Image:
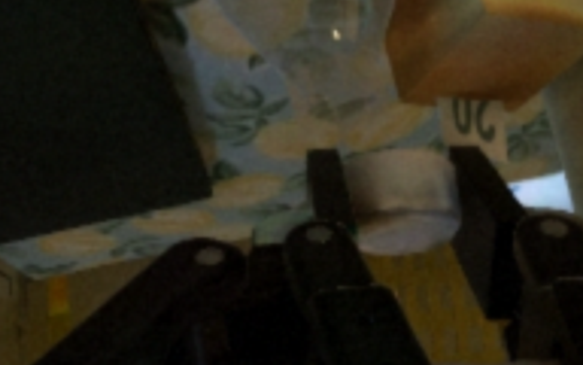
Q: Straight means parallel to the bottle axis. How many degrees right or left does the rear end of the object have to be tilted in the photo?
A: 7.9° right.

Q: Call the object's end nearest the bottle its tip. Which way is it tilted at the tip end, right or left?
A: right

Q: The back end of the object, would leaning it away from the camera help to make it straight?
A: Yes

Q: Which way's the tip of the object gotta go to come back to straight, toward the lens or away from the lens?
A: Toward

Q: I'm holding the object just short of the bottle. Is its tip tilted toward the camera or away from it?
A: Away from the camera.

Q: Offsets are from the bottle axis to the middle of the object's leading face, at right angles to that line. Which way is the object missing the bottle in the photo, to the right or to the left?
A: It's missing it to the right.

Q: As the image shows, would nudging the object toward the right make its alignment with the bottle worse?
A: Yes

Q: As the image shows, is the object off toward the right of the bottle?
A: Yes
